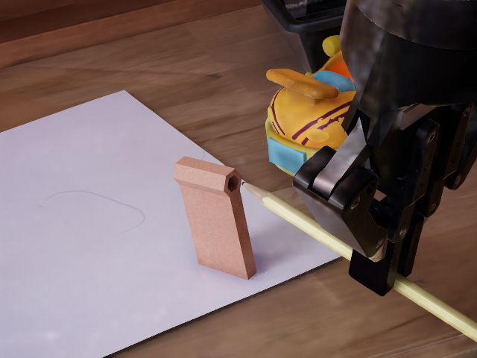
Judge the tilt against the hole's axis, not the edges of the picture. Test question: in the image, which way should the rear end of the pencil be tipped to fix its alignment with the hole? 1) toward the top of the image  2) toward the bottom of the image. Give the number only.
1
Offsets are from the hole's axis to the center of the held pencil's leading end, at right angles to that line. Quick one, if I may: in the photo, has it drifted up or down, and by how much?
Up, 1 mm
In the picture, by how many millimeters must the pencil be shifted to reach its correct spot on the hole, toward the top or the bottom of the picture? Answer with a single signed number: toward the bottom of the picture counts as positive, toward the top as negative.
+1 mm
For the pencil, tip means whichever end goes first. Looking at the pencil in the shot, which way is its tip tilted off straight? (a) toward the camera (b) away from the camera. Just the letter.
a
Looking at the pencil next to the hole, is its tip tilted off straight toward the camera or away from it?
Its tip is tilted off toward the camera.
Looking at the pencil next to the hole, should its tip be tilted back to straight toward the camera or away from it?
Its tip should be tilted back away from the camera.
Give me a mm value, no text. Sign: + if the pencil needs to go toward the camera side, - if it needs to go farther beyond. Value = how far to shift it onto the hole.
-5
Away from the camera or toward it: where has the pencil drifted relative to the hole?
Toward it
